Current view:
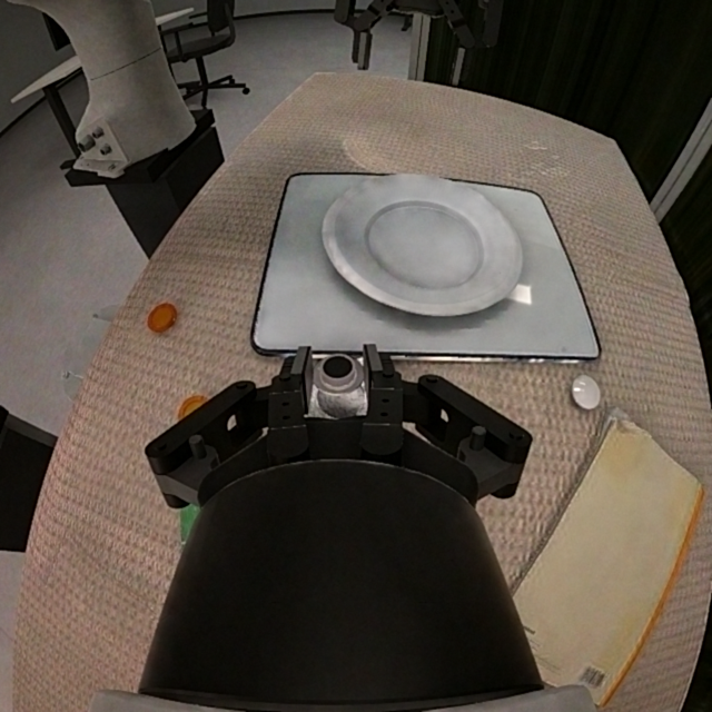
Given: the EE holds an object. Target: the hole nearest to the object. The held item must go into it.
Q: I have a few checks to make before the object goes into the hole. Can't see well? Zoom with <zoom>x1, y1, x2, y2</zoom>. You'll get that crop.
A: <zoom>280, 330, 400, 450</zoom>
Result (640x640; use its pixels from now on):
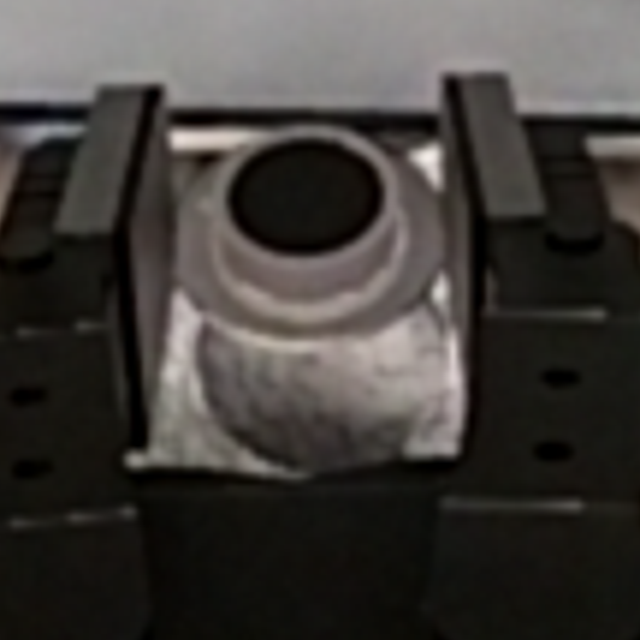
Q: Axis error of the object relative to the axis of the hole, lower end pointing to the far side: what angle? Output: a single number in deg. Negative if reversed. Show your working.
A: If it were straight, the object would be seen about 23° from end-on
It's seen about 40° from end-on
Its top leans 40 - 23 = 17° to the far side, so its lower end points to the near side
Answer: -17
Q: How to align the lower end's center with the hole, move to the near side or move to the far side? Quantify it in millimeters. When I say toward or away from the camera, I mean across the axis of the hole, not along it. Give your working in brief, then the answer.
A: Lower end at [310, 263], hole at [322, 352]
Gap along the axis ≈ 28.7 mm
Pushed straight in, it lands at [319, 357]
Its miss has a component of 4.7 px to the near side
Scale that way ≈ 7.86 px/mm
Offset = 4.7 / 7.86 = 0.6 mm
Answer: 0.6 mm to the far side
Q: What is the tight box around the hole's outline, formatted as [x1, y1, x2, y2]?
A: [196, 236, 448, 474]
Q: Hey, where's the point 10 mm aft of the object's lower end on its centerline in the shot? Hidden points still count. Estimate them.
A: [305, 199]
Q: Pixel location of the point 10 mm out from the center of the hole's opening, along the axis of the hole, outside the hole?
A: [319, 322]
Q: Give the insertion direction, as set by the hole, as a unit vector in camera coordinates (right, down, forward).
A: [-0.01, 0.45, 0.89]
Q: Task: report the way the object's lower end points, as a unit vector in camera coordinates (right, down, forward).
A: [0.02, 0.69, 0.72]
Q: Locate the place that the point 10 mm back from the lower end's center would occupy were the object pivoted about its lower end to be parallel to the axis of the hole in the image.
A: [307, 224]
